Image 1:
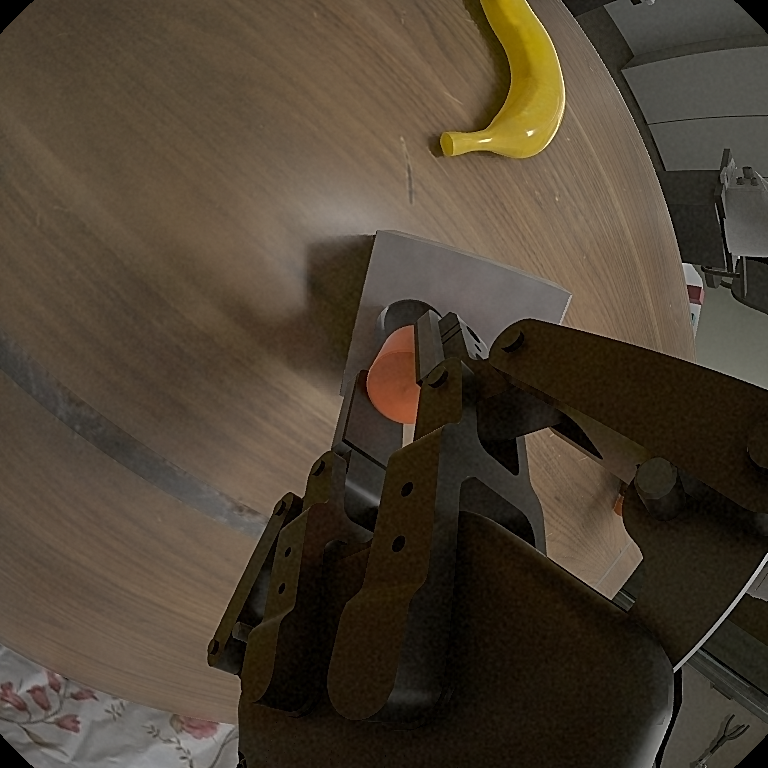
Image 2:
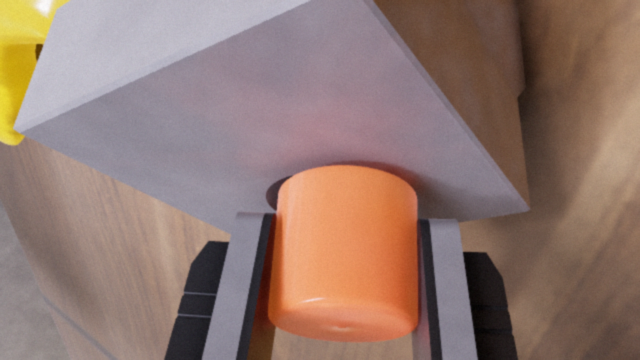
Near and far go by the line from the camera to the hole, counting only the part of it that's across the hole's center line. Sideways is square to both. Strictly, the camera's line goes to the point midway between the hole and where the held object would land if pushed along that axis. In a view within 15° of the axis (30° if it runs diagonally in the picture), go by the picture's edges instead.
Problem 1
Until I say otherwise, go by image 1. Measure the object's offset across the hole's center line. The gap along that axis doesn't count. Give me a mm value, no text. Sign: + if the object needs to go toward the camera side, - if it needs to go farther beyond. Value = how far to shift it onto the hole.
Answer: 5.8

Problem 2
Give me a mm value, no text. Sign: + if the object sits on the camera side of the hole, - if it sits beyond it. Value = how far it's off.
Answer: -5.8

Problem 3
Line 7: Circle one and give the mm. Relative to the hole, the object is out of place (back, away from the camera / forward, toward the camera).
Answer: Back, away from the camera, 5.8 mm

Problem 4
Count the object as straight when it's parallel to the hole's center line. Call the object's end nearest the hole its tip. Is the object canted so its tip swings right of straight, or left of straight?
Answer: Left

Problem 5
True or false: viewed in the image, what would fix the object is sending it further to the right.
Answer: False

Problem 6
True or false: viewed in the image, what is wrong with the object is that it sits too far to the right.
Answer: True

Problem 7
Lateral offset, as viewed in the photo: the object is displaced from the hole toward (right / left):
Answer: Right
